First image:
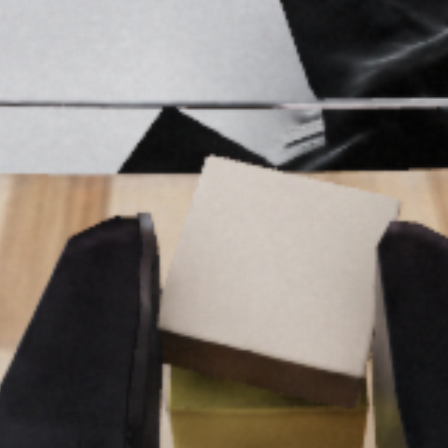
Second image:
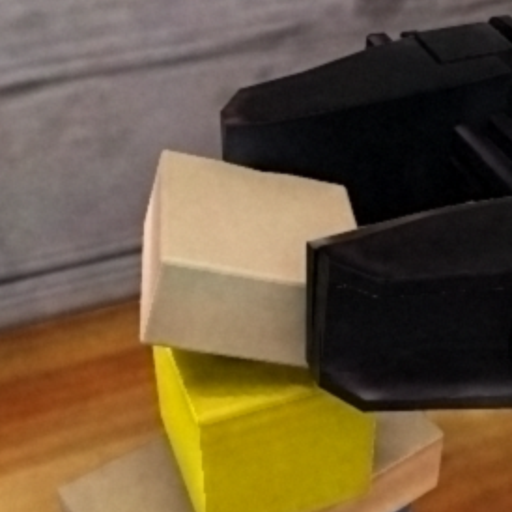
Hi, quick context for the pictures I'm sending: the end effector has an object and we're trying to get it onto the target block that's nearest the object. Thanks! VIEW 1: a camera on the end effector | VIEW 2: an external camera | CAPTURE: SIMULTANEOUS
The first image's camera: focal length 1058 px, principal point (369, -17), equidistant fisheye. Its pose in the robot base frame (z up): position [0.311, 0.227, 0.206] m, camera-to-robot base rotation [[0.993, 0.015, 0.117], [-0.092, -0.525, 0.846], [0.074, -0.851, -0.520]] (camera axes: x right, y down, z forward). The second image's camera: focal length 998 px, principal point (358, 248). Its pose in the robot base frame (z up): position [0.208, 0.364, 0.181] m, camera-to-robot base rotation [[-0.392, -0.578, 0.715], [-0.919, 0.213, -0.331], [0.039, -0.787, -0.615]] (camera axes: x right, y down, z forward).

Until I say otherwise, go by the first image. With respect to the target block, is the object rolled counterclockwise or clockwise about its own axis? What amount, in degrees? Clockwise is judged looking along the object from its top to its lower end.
15 deg clockwise
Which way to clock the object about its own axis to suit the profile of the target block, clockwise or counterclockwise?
Counterclockwise
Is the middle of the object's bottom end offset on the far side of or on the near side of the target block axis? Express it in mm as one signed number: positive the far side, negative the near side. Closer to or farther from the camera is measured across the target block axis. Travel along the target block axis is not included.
+2.3
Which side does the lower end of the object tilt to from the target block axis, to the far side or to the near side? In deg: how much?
17 deg to the far side
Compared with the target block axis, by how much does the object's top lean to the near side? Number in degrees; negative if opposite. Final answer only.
+17
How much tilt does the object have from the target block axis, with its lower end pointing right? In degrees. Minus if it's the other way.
-1
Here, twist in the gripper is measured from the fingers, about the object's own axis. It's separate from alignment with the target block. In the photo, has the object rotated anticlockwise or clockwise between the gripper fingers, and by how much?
It has rotated 14° clockwise between the fingers.
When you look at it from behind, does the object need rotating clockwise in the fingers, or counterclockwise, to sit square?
counterclockwise
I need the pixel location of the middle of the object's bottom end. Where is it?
(278, 301)
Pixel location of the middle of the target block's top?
(266, 335)
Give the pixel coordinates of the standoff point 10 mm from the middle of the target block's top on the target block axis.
(267, 292)
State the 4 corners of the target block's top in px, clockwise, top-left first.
(174, 269), (355, 269), (371, 406), (166, 408)
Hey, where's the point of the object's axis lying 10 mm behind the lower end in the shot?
(280, 273)
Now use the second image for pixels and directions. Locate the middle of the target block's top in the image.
(258, 328)
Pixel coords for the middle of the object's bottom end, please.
(239, 296)
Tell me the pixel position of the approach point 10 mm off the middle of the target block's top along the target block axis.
(256, 277)
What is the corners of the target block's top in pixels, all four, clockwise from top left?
(143, 289), (309, 251), (382, 369), (195, 422)
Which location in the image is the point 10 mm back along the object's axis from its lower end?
(257, 241)
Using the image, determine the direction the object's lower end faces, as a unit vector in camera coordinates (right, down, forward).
[-0.30, 0.82, 0.49]
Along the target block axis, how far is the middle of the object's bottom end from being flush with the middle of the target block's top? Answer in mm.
5.5 mm
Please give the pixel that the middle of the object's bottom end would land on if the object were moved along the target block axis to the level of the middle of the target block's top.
(241, 324)
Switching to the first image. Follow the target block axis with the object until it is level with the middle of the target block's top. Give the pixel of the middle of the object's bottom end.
(277, 324)
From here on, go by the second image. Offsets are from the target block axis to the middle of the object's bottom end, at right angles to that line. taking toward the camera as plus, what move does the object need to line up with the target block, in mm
+1.0 mm
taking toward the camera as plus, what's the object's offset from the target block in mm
-1.0 mm
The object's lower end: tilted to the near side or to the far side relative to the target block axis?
Near side
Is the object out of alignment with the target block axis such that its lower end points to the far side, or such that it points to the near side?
Near side
